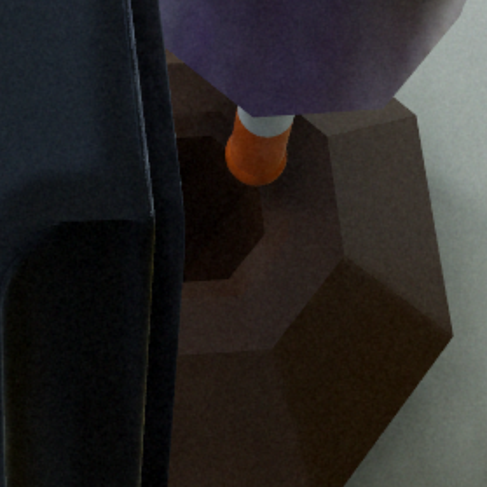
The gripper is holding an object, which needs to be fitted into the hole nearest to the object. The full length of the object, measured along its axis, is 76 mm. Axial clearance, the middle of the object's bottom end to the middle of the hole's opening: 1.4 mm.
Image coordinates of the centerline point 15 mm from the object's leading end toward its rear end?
[269, 94]
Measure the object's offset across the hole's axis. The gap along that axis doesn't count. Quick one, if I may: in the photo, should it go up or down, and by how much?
Down, 3 mm
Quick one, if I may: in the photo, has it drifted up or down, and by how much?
Up, 3 mm
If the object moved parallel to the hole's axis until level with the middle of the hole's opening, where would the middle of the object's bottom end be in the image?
[250, 169]
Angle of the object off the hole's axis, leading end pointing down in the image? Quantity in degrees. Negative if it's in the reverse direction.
3
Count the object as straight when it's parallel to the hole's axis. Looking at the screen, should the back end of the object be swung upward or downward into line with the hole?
downward
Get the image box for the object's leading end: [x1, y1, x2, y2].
[225, 137, 282, 191]
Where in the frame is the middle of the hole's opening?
[193, 203]
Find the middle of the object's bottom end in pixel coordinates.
[253, 164]
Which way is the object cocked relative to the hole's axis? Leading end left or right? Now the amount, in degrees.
6 degrees right
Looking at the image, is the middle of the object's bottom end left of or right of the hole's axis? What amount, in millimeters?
5 mm right
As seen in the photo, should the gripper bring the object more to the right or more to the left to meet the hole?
It should bring it more to the left.
